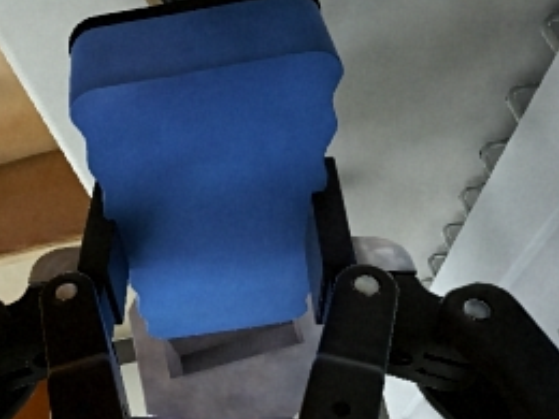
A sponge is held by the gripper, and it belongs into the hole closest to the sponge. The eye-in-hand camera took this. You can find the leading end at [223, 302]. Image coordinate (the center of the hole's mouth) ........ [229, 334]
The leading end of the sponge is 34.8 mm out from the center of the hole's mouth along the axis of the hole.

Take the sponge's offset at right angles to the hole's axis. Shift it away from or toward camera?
Away
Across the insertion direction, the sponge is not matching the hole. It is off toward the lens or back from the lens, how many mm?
Toward the lens, 2.5 mm.
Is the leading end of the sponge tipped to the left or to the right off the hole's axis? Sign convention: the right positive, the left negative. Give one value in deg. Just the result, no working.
-8
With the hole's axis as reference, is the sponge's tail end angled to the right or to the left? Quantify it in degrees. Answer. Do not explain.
right, 8°
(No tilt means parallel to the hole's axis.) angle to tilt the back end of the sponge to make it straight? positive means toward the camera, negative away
+3°
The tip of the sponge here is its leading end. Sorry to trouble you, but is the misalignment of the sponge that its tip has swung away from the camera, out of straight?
No
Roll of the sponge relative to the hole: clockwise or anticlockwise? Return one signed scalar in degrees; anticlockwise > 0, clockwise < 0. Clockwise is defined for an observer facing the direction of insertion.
-5
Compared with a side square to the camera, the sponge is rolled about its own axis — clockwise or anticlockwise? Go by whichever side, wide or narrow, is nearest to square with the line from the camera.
anticlockwise
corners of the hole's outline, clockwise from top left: [159, 328], [287, 291], [305, 341], [170, 379]
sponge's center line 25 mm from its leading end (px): [219, 263]
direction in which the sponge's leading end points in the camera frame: [0.15, 0.55, 0.82]
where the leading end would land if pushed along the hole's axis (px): [238, 337]
